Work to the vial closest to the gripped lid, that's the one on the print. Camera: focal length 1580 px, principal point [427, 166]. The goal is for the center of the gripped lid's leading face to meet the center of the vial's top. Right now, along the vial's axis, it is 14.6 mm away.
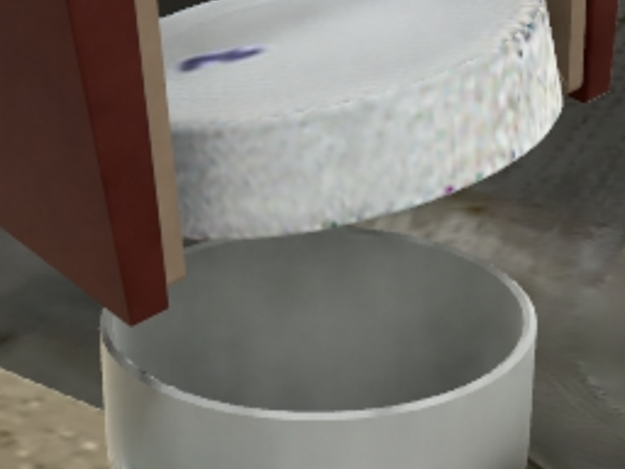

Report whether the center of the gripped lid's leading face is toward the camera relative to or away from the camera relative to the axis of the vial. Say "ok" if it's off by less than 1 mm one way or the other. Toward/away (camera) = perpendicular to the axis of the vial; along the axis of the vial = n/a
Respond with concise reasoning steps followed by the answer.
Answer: Bottom at [324, 138], vial at [320, 308]
Gap along the axis ≈ 14.6 mm
Pushed straight on, it lands at [324, 288]
Its miss has a component of 19.6 px away from the camera
Scale that way ≈ 4.7 px/mm
Offset = 19.6 / 4.7 = 4.2 mm
Answer: Away

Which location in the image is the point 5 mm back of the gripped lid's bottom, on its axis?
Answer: [313, 86]

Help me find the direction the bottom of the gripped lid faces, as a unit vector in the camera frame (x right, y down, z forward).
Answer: [0.17, 0.92, 0.35]

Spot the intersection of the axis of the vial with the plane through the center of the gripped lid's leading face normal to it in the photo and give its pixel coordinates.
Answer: [321, 154]
